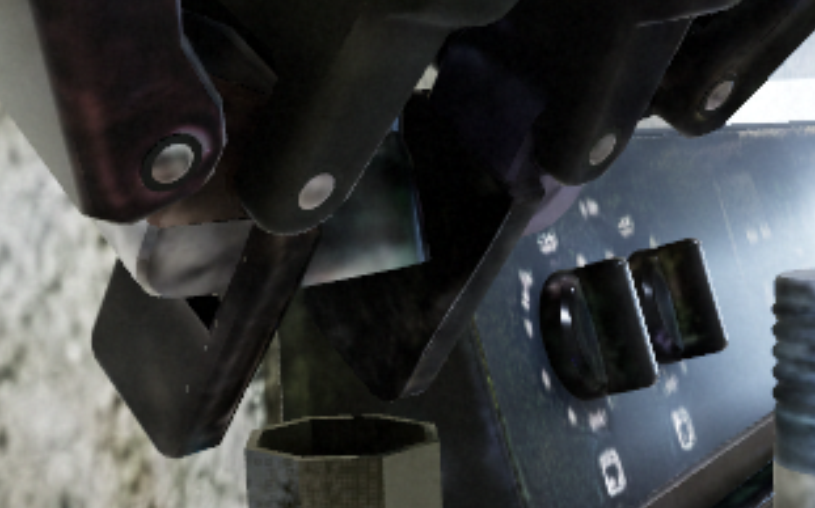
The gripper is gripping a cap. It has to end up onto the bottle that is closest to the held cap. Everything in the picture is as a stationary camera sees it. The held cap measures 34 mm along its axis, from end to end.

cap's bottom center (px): [305, 282]
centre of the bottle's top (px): [341, 435]
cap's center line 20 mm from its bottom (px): [275, 121]
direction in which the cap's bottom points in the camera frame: [0.19, 0.98, 0.05]
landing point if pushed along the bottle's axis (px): [314, 440]

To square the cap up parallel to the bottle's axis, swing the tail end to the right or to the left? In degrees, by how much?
8° right

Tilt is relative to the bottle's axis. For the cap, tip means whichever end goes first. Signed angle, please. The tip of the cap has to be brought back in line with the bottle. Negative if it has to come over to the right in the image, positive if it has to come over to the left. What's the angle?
8°

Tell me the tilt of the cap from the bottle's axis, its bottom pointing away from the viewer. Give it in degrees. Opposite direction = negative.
-4

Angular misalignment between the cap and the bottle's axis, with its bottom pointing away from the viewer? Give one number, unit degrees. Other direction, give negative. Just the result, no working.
-4

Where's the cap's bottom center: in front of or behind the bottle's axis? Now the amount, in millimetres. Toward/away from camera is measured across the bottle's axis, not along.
2 mm in front

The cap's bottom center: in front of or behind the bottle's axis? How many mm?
2 mm in front
